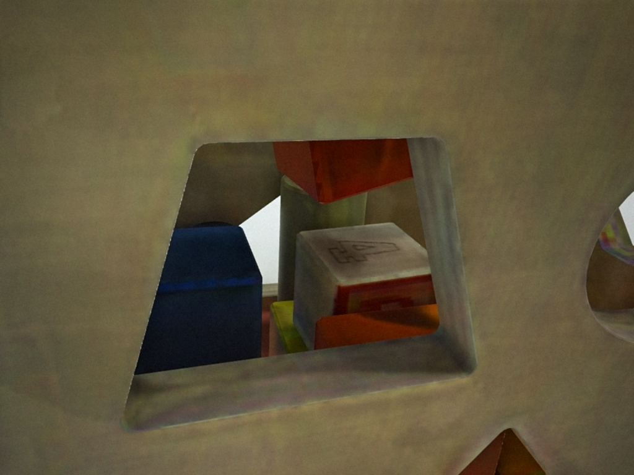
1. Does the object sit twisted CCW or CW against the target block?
It sits twisted 2° CCW.
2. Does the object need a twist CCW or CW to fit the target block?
It needs a 2° twist CW.
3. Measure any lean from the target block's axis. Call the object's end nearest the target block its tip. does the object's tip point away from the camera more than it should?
yes
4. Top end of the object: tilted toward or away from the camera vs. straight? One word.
toward
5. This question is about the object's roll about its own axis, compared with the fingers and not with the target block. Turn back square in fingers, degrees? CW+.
+9°
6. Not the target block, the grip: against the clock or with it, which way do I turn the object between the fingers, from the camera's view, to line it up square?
with
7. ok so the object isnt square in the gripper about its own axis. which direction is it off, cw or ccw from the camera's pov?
ccw
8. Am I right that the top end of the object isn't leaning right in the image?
Yes
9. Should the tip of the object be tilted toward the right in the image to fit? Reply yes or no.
no
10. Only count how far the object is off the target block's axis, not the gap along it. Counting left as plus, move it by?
-1 mm
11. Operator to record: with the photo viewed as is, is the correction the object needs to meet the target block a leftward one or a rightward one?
Rightward
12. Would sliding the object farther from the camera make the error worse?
Yes
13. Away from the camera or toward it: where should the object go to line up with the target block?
Toward it
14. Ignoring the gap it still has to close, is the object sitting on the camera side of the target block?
No
